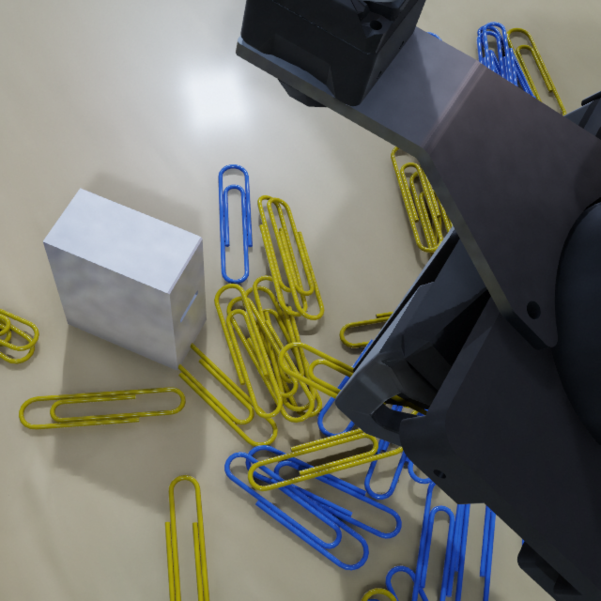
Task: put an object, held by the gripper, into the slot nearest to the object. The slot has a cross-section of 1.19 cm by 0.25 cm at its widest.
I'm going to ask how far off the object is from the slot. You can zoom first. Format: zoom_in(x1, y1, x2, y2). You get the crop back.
zoom_in(130, 210, 390, 470)
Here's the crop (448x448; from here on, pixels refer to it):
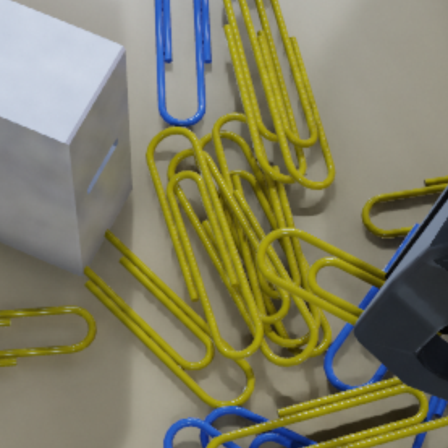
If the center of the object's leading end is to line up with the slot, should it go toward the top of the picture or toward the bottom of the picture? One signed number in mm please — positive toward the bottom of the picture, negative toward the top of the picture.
-1.8
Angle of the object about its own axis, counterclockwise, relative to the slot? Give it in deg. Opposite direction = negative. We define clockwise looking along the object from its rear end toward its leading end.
+3
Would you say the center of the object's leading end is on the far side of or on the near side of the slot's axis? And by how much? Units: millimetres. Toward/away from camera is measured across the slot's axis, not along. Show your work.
Leading end at [260, 243], slot at [102, 165]
Gap along the axis ≈ 31.5 mm
Pushed straight in, it lands at [91, 172]
Its miss has a component of 8.3 px to the near side
Scale that way ≈ 1.51 px/mm
Offset = 8.3 / 1.51 = 5.5 mm
Answer: 5.5 mm to the near side
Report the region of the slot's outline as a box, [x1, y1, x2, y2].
[87, 138, 118, 193]
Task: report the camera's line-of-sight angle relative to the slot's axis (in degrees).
75
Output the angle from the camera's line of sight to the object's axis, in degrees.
78
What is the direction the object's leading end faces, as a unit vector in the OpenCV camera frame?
[-0.88, -0.43, 0.21]
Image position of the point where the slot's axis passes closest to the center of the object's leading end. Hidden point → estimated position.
[268, 234]
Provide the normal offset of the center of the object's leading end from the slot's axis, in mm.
5.8
